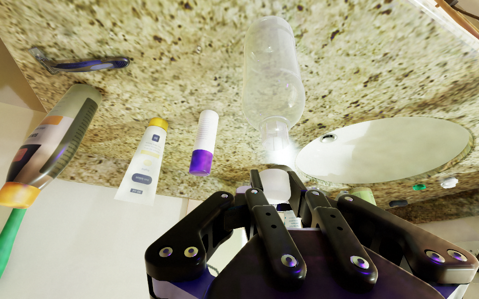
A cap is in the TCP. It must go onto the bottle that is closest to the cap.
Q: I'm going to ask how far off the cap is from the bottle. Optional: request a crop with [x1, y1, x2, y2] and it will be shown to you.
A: [240, 110, 340, 210]
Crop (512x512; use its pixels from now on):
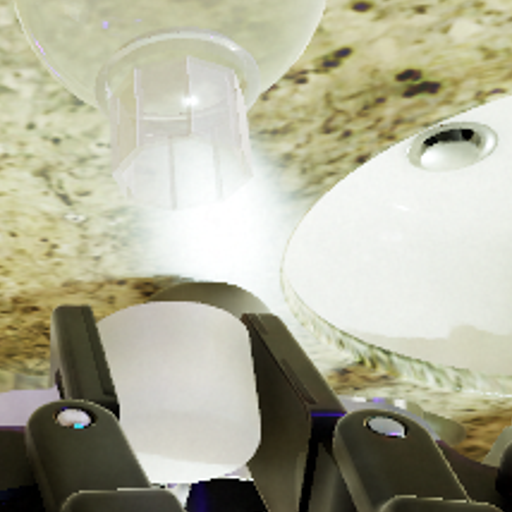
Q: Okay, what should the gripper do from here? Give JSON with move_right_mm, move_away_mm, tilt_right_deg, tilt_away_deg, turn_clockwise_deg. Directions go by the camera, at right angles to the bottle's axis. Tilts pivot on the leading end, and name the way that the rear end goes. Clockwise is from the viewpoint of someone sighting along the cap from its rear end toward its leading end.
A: {"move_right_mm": 4.7, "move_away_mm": -19.4, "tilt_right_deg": -1, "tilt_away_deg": 7, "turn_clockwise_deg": 0}
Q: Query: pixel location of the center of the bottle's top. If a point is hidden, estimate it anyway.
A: (182, 175)
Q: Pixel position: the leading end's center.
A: (165, 345)
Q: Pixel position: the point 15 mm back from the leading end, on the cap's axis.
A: (172, 427)
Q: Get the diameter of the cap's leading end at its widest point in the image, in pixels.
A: 168 px
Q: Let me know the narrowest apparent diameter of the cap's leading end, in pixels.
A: 85 px
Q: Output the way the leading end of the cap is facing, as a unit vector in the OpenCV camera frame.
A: [0.03, -0.78, 0.62]
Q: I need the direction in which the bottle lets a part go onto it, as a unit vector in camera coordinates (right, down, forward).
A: [0.03, -0.85, 0.52]
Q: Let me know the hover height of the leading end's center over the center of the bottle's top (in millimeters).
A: 21.2 mm
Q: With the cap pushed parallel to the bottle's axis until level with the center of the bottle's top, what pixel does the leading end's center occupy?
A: (158, 236)
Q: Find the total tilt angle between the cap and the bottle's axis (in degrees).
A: 7.1°
